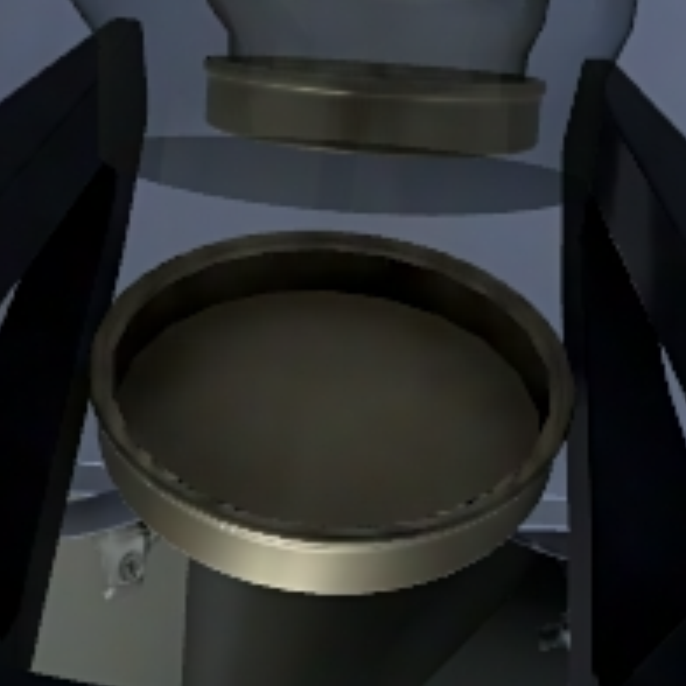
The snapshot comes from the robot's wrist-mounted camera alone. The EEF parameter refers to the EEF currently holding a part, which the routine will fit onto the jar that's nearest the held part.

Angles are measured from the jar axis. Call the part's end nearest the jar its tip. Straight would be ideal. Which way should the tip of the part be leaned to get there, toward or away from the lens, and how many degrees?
Away from the lens, 22°

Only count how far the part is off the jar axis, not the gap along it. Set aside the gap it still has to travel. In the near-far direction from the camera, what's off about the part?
It's too far from the camera.

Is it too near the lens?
No
